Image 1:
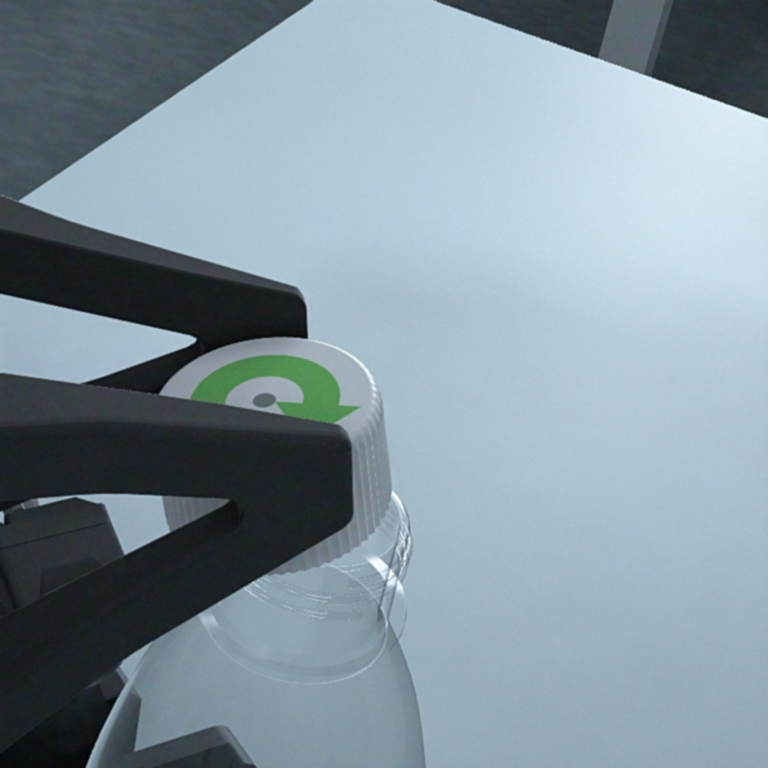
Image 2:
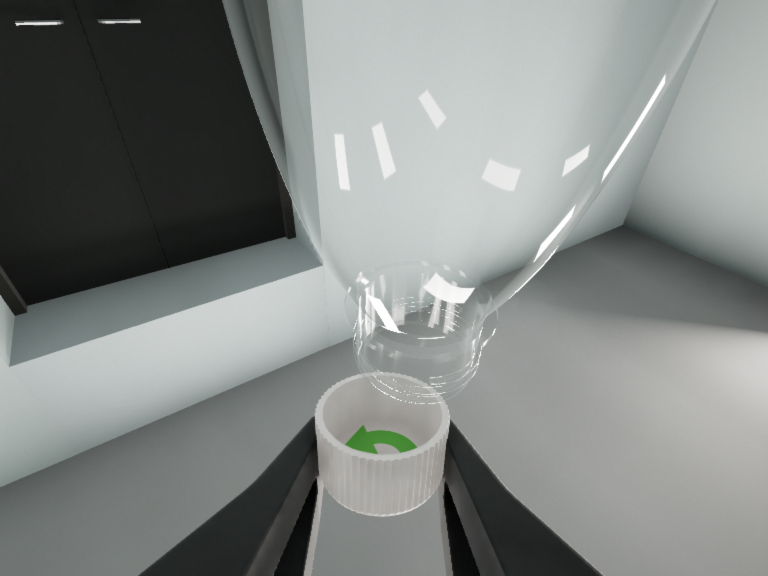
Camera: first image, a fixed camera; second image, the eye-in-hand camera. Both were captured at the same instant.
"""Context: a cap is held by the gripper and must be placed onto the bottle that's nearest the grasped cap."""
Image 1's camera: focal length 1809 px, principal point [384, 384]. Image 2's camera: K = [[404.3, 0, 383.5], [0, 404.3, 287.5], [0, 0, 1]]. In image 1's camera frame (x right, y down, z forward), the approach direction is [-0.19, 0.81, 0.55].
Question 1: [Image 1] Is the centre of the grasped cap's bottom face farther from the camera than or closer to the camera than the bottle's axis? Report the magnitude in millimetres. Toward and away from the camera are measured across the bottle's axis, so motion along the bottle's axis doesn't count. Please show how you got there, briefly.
Image 1: leading end at [278, 497], bottle at [318, 510]
Image 2: leading end at [382, 409], bottle at [414, 359]
Let g be the gap along the axis, d the offset away from image 1's camera, and s the offset to the right in image 1
s ≈ -5.9 mm
In image 1 it looks 0.6 mm out along the axis: 0.79 g + 0.61 d + 0.01 s = 0.6
In image 2 it looks -6.4 mm across the axis (right is positive): 0.91 d - 0.41 s = -6.4
Solving: g = 8.3 mm, d = -9.7 mm
Final answer: 9.7 mm closer
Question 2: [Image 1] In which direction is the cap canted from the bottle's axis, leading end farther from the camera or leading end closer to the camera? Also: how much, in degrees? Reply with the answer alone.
4° farther
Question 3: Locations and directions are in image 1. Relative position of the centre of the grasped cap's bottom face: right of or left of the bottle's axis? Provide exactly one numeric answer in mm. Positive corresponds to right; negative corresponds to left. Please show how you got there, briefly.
Leading end at [278, 497], bottle at [318, 510]
Gap along the axis ≈ 8.4 mm
Pushed straight on, it lands at [269, 543]
Its miss has a component of 41.4 px left
Scale that way ≈ 6.98 px/mm
Offset = 41.4 / 6.98 = 5.9 mm
Final answer: -5.9
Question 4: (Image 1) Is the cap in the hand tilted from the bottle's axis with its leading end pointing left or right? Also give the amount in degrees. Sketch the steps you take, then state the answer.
Leading end at [278, 497]
10 mm back along its center line: [270, 441]
If it were straight, that would be at [290, 439]
The difference has a component of 18.6 px left
At about 7.4 px/mm, that's 18.6 / 7.4 = 2.5 mm
Its tail end leans asin(2.5 / 10) = 14° that way, so its leading end points right
Final answer: 14° right
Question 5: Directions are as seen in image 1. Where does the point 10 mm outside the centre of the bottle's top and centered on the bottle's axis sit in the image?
[330, 456]
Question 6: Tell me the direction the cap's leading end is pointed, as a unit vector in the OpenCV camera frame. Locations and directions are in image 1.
[0.07, 0.79, 0.61]
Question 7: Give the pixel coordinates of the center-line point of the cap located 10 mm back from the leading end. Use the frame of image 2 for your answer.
[381, 442]
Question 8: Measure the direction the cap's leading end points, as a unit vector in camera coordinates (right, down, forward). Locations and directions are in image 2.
[0.02, -0.93, -0.37]
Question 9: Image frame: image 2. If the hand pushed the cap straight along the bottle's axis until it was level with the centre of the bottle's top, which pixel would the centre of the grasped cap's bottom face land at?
[383, 386]
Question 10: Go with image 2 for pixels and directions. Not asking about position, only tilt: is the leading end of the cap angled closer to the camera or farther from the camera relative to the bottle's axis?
farther
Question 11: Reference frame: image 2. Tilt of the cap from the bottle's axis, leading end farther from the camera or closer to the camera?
farther
